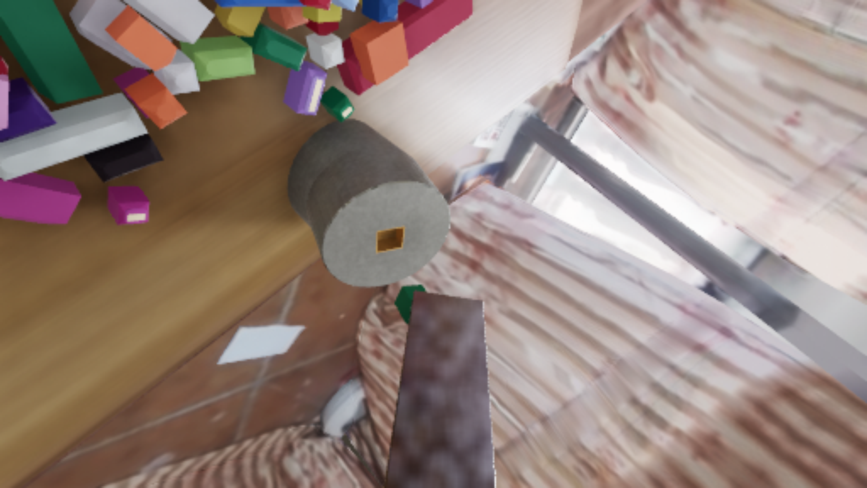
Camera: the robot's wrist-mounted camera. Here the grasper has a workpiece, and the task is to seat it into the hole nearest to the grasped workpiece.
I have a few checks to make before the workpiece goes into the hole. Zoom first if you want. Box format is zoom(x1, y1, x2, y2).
zoom(300, 160, 470, 330)
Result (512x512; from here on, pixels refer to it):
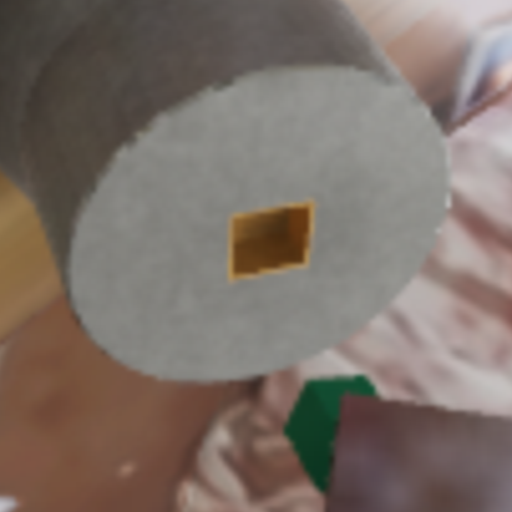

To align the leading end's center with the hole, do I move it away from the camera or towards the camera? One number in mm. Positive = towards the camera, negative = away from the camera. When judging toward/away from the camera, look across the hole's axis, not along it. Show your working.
Leading end at (324, 402), hole at (271, 241)
Gap along the axis ≈ 32.3 mm
Pushed straight in, it lands at (232, 222)
Its miss has a component of 34.2 px towards the camera
Scale that way ≈ 5.3 px/mm
Offset = 34.2 / 5.3 = 6.5 mm
Final answer: -6.5

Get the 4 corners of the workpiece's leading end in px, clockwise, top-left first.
(306, 378), (366, 375), (341, 425), (282, 430)

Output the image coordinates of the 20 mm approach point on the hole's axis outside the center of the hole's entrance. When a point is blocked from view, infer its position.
(326, 344)

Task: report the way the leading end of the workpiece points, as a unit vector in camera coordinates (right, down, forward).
[-0.47, -0.61, 0.64]

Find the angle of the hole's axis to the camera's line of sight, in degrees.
46 degrees

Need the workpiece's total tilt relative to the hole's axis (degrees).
4 degrees
